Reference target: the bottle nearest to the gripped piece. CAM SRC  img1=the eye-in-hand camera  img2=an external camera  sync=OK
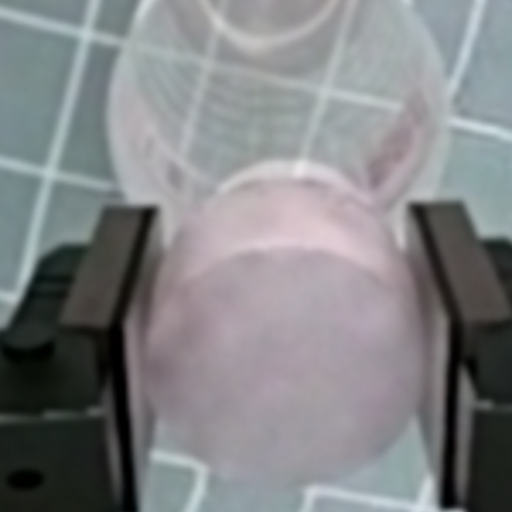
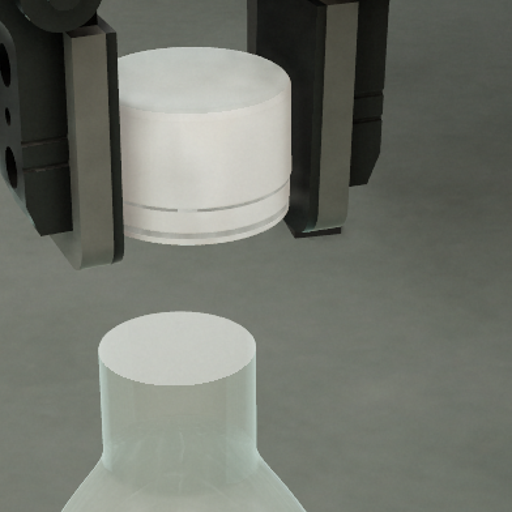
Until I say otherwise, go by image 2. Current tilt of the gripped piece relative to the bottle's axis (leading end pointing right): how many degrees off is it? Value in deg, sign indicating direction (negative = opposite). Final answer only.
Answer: -1

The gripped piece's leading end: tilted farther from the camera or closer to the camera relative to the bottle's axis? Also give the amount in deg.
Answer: 0 deg

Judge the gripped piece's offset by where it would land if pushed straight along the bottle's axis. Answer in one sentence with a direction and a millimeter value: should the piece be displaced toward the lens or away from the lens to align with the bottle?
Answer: It should be displaced 4 mm away from the lens.

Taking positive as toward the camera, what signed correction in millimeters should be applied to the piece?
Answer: -4 mm
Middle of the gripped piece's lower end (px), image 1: (284, 293)
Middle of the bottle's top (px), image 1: (287, 245)
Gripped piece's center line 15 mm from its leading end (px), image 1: (285, 350)
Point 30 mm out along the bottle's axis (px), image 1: (294, 339)
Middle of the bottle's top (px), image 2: (177, 347)
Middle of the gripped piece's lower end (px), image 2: (190, 204)
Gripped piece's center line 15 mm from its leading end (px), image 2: (189, 114)
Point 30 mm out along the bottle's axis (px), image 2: (172, 179)
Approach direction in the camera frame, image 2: [0.03, 0.89, 0.46]
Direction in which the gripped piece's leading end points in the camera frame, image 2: [0.02, 0.89, 0.45]
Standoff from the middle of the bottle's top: 27 mm
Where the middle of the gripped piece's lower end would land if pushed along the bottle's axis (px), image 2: (193, 359)
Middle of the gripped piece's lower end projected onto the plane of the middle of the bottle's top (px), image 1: (279, 213)
